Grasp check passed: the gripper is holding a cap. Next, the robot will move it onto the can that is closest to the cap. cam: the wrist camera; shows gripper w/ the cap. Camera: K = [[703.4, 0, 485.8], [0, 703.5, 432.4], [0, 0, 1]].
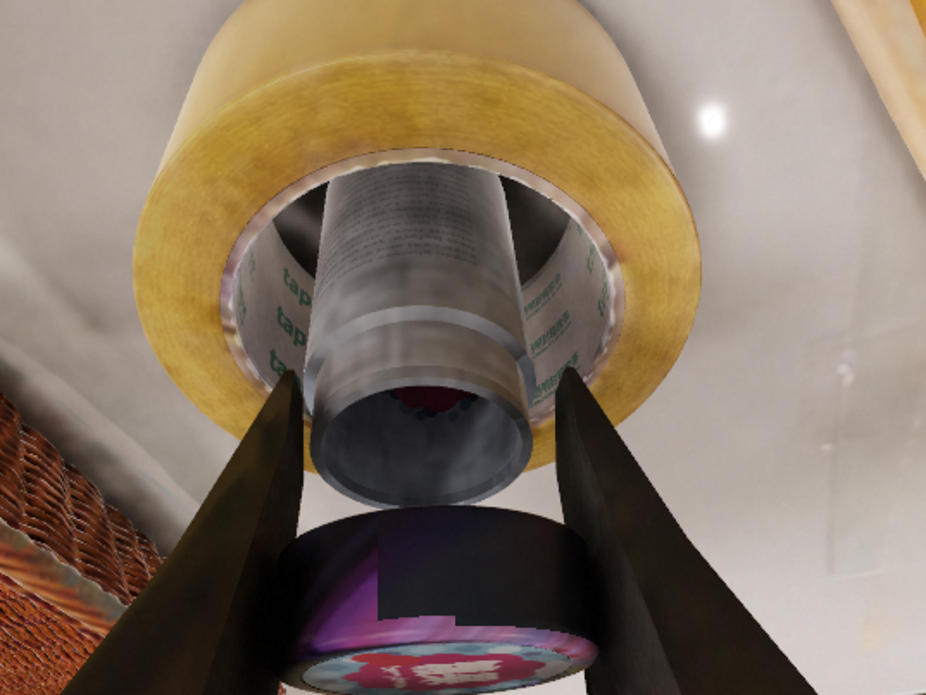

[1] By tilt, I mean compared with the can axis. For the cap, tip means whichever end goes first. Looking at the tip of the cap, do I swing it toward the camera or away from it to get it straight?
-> Away
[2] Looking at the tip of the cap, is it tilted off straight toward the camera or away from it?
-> Toward
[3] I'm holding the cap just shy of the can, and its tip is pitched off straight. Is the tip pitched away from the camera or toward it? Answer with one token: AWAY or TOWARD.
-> TOWARD
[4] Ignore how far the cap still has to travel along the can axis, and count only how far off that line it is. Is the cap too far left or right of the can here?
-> right
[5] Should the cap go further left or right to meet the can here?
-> left
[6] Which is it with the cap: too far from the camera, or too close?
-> Too far from the camera, 1 mm.
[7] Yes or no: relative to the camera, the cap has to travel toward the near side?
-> Yes
